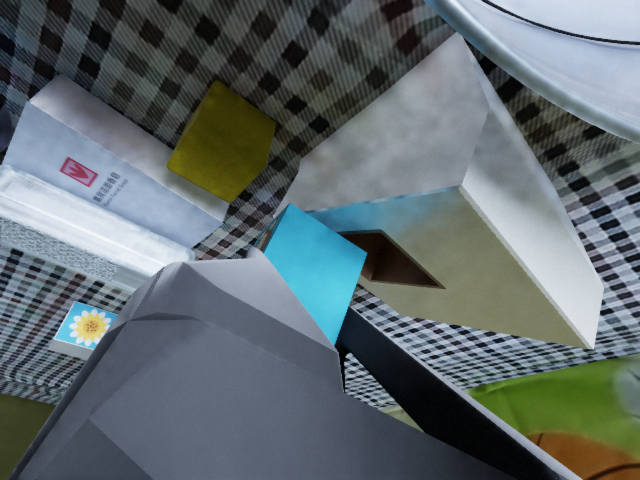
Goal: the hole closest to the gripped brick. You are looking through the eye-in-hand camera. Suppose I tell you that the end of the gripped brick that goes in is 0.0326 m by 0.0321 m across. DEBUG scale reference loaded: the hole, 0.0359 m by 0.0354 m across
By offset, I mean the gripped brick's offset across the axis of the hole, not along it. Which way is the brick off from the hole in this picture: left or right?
left
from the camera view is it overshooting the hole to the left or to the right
to the left
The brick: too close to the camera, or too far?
Too close
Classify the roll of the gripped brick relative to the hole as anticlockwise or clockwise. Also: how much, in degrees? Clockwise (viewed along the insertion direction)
Anticlockwise, 17°
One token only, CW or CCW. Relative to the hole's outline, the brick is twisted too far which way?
CCW
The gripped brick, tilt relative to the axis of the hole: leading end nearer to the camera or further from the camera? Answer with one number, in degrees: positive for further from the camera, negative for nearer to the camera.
9
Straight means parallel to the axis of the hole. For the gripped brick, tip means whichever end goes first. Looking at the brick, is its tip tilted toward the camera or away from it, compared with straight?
away
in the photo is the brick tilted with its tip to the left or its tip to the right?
left
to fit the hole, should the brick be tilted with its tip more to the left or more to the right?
right
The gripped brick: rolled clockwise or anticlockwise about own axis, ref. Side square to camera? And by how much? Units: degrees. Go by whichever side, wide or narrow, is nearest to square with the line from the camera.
Clockwise, 14°
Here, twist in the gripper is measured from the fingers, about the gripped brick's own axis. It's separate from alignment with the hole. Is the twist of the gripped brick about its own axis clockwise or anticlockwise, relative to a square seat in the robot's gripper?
Anticlockwise
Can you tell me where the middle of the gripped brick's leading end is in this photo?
(310, 242)
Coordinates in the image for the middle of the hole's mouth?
(374, 260)
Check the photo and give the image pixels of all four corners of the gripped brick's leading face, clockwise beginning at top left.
(288, 201), (368, 252), (326, 273), (260, 233)
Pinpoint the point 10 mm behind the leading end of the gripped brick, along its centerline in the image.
(299, 264)
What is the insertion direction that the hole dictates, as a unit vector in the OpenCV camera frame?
[0.42, -0.84, 0.34]
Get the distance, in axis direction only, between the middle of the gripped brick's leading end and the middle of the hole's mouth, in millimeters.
5.4 mm
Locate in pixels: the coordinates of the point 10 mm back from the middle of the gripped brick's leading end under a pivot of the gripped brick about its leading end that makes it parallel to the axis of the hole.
(298, 265)
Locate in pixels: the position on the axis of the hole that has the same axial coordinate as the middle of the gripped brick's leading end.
(369, 272)
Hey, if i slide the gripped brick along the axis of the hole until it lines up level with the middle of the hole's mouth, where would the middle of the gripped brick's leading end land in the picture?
(316, 230)
